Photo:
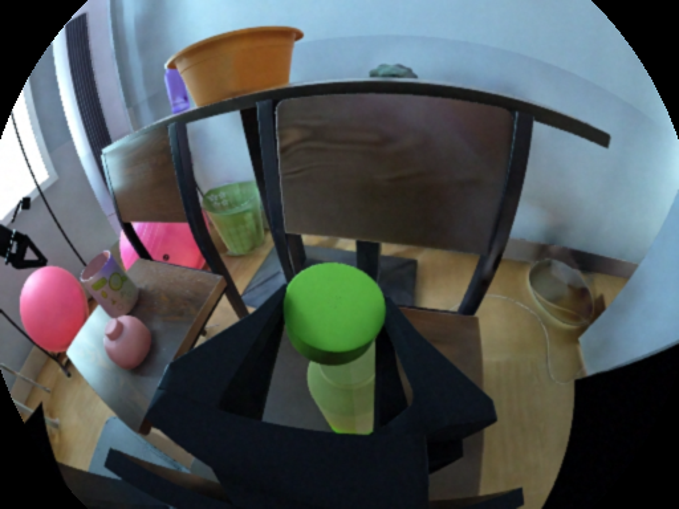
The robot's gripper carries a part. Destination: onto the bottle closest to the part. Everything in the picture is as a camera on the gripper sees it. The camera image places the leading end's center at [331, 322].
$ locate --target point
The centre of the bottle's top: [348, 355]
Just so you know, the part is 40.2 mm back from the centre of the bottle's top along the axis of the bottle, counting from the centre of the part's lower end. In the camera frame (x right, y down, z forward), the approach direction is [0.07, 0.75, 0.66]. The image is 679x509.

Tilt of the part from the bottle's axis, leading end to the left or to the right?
Left
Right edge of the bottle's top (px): [379, 350]

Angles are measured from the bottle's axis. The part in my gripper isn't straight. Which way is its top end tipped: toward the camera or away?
Toward the camera.

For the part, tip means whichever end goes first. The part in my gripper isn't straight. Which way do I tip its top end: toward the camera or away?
Away from the camera.

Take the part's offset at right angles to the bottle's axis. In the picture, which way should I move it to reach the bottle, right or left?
right

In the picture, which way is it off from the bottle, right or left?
left
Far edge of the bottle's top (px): [344, 329]
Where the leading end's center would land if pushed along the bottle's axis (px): [337, 354]

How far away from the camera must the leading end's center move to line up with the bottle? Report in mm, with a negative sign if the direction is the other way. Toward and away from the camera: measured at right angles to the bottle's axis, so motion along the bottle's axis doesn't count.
-2.1

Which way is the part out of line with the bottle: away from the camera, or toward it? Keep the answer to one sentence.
It is out of line away from the camera.
